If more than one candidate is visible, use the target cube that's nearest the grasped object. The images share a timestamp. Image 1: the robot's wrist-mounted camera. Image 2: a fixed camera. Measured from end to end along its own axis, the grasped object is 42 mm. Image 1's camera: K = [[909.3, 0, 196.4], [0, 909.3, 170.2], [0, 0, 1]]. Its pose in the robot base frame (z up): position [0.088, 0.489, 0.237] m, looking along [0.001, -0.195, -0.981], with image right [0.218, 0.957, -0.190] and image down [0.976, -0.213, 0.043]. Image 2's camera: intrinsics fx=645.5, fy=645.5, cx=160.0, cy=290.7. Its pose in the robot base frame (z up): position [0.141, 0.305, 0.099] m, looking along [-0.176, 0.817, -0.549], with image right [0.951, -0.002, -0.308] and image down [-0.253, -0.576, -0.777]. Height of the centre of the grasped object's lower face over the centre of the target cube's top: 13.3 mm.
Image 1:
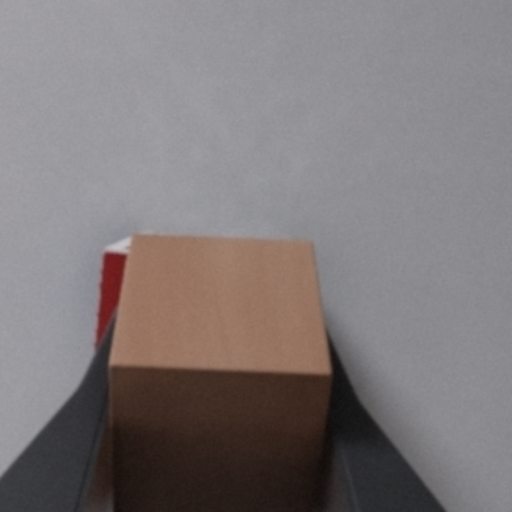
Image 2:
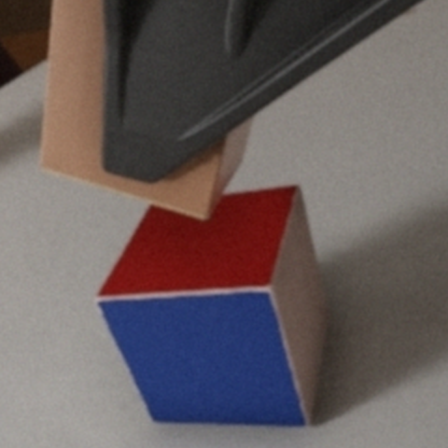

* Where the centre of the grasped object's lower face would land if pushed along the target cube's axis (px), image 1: [227, 296]
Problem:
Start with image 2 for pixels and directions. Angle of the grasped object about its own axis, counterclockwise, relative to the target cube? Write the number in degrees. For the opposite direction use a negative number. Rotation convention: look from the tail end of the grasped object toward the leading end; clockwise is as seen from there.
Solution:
0.8
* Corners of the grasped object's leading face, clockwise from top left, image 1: [131, 230], [313, 237], [297, 377], [132, 370]
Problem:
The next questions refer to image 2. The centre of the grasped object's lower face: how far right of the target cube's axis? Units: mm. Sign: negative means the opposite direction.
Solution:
-5.9
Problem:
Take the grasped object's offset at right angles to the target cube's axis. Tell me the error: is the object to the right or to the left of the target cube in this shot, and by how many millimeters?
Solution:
To the left, 5.9 millimeters
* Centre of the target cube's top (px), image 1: [174, 341]
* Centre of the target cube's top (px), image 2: [200, 238]
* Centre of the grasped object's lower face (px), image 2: [149, 169]
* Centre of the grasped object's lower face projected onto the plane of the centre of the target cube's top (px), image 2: [166, 216]
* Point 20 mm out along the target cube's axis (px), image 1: [154, 361]
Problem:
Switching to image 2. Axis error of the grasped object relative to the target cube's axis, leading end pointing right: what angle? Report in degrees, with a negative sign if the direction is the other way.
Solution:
-28.1
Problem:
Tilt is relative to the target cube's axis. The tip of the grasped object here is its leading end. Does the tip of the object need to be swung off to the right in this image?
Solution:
Yes.
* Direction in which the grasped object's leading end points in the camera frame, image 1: [0.03, -0.49, 0.87]
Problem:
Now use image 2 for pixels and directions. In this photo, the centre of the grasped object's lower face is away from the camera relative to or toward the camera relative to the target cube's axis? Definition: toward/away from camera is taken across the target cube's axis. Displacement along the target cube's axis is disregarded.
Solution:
Away
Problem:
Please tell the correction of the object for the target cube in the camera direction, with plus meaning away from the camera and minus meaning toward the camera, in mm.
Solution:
-16.1 mm
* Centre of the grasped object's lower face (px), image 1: [218, 307]
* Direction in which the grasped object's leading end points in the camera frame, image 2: [-0.18, 0.83, 0.54]
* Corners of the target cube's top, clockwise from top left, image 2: [148, 202], [301, 182], [272, 288], [91, 299]
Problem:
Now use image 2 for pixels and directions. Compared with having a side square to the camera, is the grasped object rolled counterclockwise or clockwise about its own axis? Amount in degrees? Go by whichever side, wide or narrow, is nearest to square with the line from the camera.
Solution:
Clockwise, 14.4 degrees
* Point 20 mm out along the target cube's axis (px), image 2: [174, 160]
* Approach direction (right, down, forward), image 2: [0.31, 0.78, 0.55]
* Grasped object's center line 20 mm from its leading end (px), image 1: [217, 368]
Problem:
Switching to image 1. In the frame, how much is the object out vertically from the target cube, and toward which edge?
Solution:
11.2 mm, toward the top edge
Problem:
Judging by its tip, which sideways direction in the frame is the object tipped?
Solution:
Left
